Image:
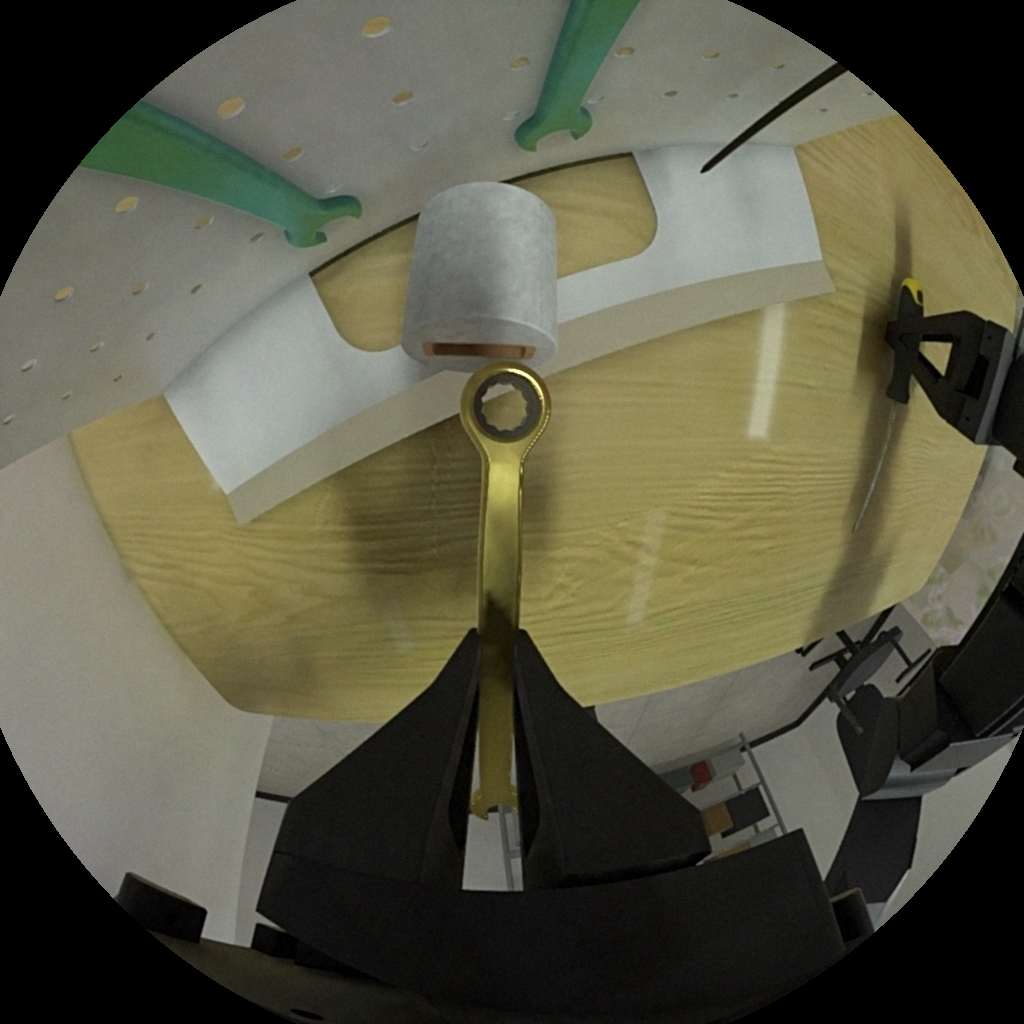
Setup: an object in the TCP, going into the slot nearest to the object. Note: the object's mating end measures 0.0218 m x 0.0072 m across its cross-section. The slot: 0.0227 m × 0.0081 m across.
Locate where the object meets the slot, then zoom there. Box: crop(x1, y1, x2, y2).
crop(290, 200, 750, 660)
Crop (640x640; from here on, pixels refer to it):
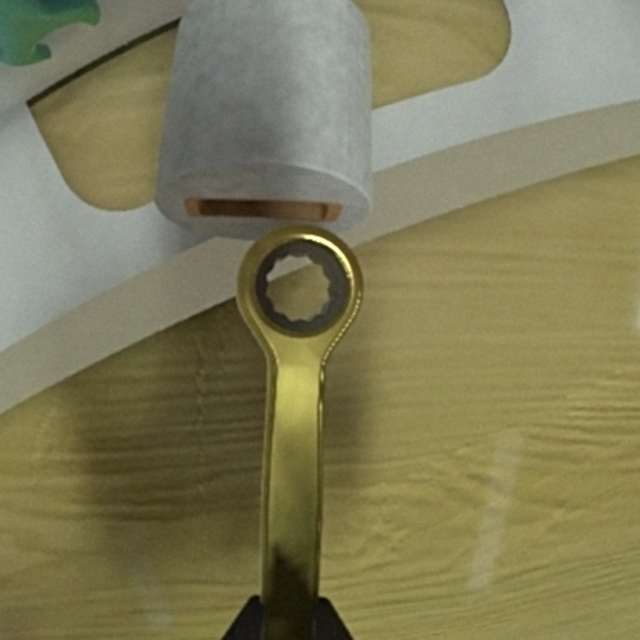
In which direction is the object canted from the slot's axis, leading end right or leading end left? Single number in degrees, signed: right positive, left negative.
0
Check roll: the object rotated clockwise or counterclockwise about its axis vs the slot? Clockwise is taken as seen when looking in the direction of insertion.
clockwise
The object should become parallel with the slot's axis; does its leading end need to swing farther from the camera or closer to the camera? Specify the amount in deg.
9° farther
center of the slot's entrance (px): (262, 209)
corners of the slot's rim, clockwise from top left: (195, 199), (330, 204), (324, 220), (200, 215)
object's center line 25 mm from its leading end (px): (296, 368)
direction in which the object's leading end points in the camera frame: [0.04, -0.98, -0.20]
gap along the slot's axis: 3.0 mm
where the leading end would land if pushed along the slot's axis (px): (302, 209)
